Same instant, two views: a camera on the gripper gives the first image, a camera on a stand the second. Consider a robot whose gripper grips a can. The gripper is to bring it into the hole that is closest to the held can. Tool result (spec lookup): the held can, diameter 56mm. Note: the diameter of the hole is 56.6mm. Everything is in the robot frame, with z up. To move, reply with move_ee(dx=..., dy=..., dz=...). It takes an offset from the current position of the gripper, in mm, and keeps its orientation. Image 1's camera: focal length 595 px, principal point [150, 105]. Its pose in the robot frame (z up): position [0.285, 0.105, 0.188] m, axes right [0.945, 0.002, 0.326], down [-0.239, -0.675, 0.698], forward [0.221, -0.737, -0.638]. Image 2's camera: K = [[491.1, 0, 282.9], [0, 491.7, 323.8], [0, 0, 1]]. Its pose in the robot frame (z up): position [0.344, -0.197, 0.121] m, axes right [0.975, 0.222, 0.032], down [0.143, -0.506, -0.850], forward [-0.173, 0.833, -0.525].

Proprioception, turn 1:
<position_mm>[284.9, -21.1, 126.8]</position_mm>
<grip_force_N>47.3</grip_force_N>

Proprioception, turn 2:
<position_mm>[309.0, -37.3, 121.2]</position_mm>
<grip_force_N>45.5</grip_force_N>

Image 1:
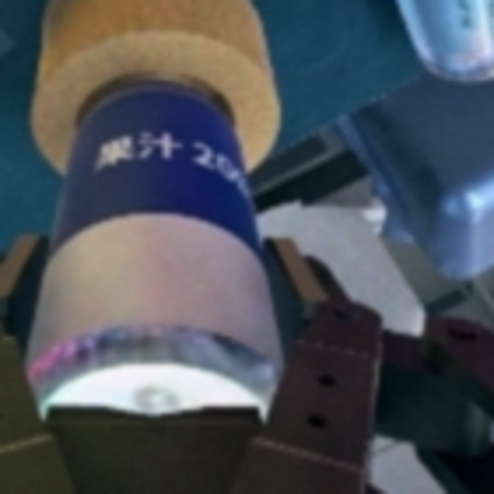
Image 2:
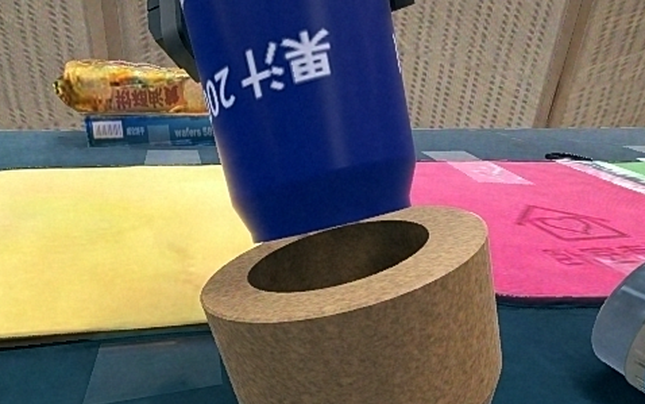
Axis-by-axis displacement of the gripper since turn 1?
[24.1, -16.2, -5.6]
